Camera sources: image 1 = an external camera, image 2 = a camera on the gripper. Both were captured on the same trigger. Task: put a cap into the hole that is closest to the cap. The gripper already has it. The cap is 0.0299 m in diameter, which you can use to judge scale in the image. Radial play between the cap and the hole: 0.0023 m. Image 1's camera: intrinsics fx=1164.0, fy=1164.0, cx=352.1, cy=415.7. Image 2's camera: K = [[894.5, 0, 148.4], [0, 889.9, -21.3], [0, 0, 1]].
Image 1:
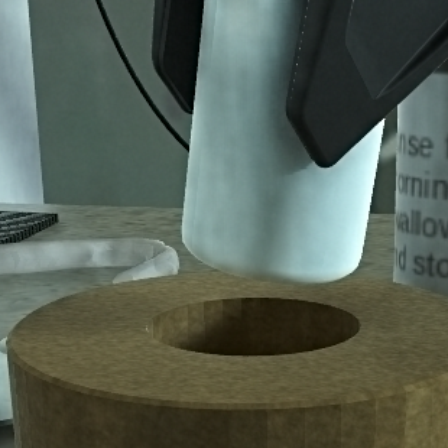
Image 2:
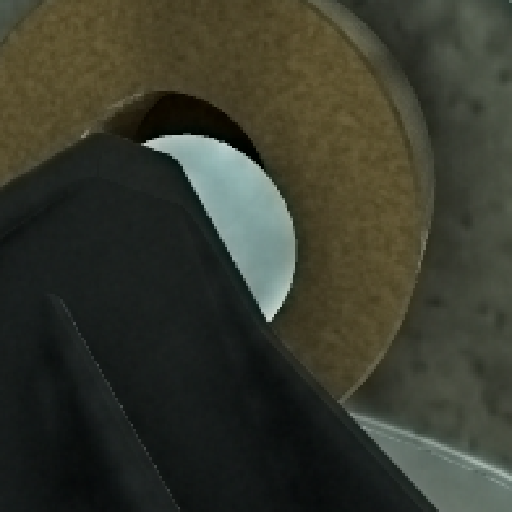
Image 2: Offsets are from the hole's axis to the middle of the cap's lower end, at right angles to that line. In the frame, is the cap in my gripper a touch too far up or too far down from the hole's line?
down

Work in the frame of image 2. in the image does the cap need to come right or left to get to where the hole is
left

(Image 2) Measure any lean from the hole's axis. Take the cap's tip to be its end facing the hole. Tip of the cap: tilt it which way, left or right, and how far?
5° to the left

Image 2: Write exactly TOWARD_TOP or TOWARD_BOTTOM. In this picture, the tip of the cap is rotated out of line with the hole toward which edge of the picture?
TOWARD_TOP
